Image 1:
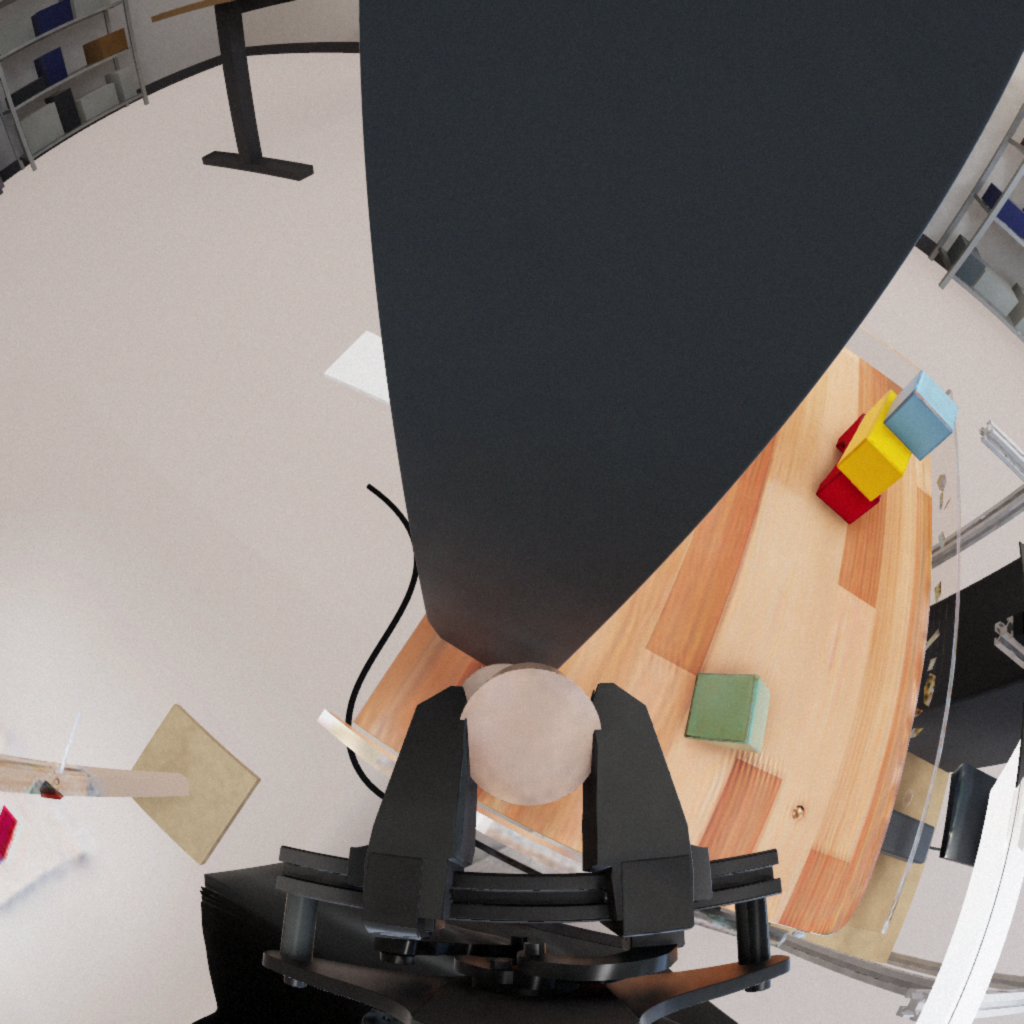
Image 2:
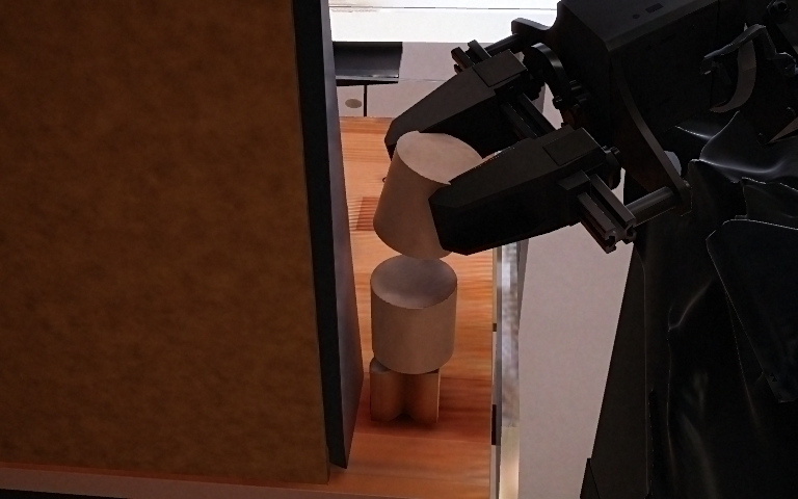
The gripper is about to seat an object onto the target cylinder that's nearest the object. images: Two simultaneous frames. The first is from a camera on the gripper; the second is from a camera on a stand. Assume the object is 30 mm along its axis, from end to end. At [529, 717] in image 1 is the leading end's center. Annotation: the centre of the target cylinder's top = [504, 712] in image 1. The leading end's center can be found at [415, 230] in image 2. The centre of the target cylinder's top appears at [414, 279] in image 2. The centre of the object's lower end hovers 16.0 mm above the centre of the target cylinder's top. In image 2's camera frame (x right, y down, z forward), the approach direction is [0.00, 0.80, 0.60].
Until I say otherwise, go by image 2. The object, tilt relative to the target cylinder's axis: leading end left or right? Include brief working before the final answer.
Leading end at [415, 230]
20 mm back along its center line: [432, 182]
If it were straight, that would be at [415, 179]
The difference has a component of 16.5 px right
At about 3.18 px/mm, that's 16.5 / 3.18 = 5.2 mm
Its back end leans asin(5.2 / 20) = 15° that way, so its leading end points left
Answer: Left
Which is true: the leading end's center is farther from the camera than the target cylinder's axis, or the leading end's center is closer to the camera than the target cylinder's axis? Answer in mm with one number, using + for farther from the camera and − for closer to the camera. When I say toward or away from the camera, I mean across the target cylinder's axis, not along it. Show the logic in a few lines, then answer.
Leading end at [415, 230], target cylinder at [414, 279]
Gap along the axis ≈ 16.0 mm
Pushed straight on, it lands at [414, 269]
Its miss has a component of 10.4 px farther from the camera
Scale that way ≈ 1.85 px/mm
Offset = 10.4 / 1.85 = 5.6 mm
Answer: +5.6
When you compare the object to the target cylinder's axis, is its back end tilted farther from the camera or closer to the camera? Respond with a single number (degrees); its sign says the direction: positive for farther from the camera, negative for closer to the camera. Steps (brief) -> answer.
Leading end at [415, 230]
20 mm back along its center line: [432, 182]
If it were straight, that would be at [415, 179]
The difference has a component of 0.9 px closer to the camera
At about 1.72 px/mm, that's 0.9 / 1.72 = 0.5 mm
Its back end leans asin(0.5 / 20) = 1° that way, so its leading end points farther from the camera
Answer: -1
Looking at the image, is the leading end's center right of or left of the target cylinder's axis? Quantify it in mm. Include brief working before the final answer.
Leading end at [415, 230], target cylinder at [414, 279]
Gap along the axis ≈ 16.0 mm
Pushed straight on, it lands at [414, 269]
Its miss has a component of 0.3 px right
Scale that way ≈ 2.97 px/mm
Offset = 0.3 / 2.97 = 0.1 mm
Answer: 0.1 mm right
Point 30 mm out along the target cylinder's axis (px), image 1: [516, 701]
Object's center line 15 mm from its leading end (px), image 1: [529, 726]
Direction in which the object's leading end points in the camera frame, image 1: [0.03, 0.26, 0.97]
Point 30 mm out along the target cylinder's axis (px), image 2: [415, 205]
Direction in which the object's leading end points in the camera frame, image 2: [-0.26, 0.75, 0.61]
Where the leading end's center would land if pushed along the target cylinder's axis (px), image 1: [521, 721]
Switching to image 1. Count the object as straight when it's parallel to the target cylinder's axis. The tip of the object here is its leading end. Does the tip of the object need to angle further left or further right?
Further left
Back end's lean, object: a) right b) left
b
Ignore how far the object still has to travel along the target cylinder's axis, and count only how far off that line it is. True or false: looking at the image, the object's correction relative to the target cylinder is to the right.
False
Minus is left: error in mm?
5.0 mm
